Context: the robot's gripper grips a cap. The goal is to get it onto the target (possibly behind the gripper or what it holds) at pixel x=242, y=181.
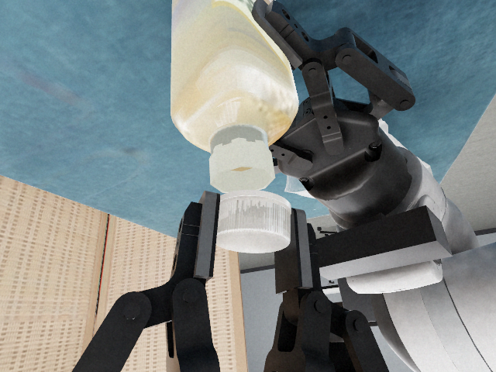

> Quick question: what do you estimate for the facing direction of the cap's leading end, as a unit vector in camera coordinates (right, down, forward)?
[0.05, -0.88, 0.47]

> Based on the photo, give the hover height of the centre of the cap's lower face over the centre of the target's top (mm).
11.8 mm

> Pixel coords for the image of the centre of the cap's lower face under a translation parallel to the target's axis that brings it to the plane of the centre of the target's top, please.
(249, 184)

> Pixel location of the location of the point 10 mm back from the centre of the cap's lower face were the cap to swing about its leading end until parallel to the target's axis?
(254, 227)

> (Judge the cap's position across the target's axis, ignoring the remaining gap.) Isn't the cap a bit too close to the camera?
No

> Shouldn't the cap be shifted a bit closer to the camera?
Yes

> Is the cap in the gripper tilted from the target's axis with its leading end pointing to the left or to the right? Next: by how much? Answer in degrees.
Right, 8°

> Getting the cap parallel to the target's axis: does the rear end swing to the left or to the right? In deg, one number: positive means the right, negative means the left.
8

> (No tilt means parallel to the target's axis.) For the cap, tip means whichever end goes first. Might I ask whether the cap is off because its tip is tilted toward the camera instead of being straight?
No

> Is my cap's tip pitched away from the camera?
Yes.
